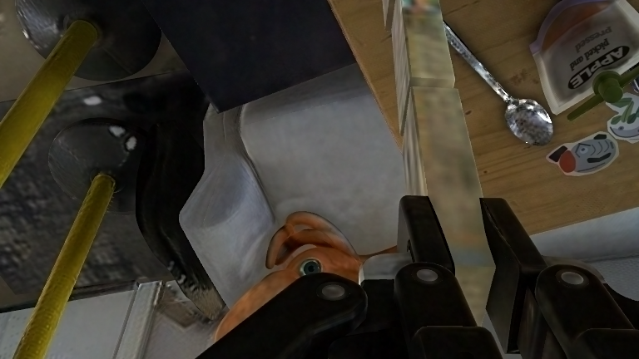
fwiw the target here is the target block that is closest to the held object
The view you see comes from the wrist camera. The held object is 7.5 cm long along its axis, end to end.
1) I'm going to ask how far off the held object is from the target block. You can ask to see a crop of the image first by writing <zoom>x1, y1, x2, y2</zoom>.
<zoom>230, 0, 560, 330</zoom>
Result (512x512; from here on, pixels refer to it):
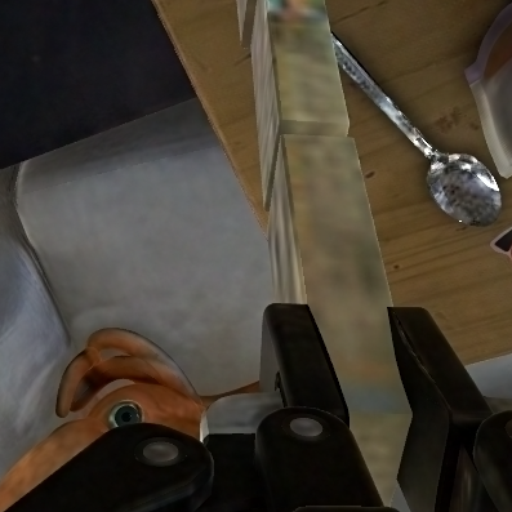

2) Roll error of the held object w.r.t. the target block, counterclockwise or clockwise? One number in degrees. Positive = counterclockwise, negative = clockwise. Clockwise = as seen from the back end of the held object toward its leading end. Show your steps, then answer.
Across its leading end, its midline runs from (273, 183) to (344, 186)
Matched to the target block, that would run from (273, 182) to (344, 187)
So it's rolled about 1° counterclockwise
Answer: 1

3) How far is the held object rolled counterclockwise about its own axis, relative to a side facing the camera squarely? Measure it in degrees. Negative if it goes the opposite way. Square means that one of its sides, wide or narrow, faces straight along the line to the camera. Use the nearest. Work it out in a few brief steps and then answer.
Across its leading end, its midline runs from (273, 183) to (344, 186)
Square to the camera, that would run from (273, 191) to (344, 179)
So it's rolled about 15° clockwise
Answer: -15

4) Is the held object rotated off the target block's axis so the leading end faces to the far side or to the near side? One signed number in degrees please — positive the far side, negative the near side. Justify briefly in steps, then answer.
If it were straight, the held object would be seen about 37° from end-on
It's seen about 35° from end-on
Its back end leans 37 - 35 = 2° to the near side, so its leading end points to the far side
Answer: 2

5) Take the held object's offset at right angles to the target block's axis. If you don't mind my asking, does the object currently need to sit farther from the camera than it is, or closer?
farther

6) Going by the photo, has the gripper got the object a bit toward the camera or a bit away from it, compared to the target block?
A bit toward the camera, 1.7 mm.

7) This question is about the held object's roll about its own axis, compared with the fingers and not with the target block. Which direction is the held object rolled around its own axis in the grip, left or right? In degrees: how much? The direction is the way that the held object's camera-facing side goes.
0 deg

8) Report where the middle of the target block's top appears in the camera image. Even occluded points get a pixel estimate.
(305, 169)

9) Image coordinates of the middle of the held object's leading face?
(308, 185)

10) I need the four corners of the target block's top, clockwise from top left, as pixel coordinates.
(278, 118), (351, 123), (330, 217), (263, 213)

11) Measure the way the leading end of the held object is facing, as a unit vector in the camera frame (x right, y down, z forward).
[0.04, -0.64, 0.76]

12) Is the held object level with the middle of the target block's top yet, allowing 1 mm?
no

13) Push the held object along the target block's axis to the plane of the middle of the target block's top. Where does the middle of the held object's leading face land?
(305, 163)
